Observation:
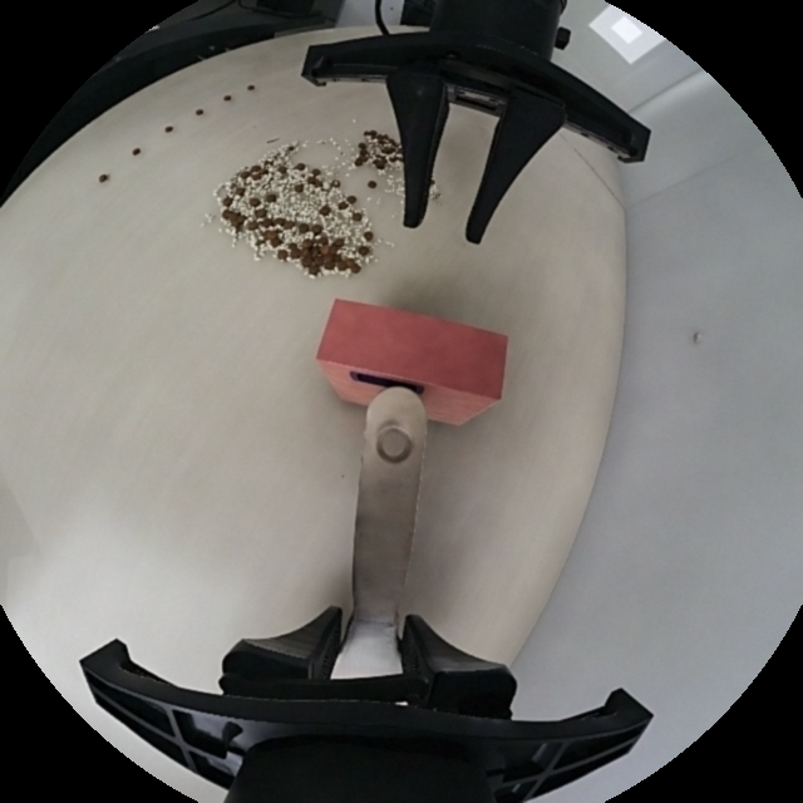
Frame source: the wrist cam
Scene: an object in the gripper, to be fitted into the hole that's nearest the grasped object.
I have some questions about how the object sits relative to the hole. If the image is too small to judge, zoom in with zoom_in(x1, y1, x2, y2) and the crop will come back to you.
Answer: zoom_in(230, 290, 560, 620)
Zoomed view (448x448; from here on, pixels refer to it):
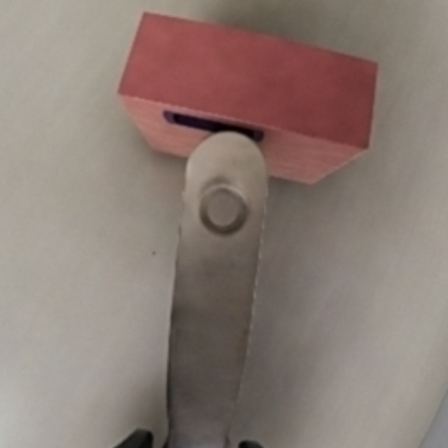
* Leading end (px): [231, 132]
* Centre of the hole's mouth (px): [213, 126]
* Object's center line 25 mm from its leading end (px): [222, 215]
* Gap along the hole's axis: 2.6 mm
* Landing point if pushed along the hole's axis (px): [233, 123]
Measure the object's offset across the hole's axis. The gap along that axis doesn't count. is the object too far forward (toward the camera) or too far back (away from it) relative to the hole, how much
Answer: too far forward, 8.4 mm
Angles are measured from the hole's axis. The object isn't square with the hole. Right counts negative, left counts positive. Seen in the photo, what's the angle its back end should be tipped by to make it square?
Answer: 6°
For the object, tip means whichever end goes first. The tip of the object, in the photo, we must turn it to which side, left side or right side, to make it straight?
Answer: right
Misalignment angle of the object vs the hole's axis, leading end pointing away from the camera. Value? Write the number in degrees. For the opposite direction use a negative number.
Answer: -5
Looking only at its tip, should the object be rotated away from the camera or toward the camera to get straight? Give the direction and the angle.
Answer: Away from the camera, 5°
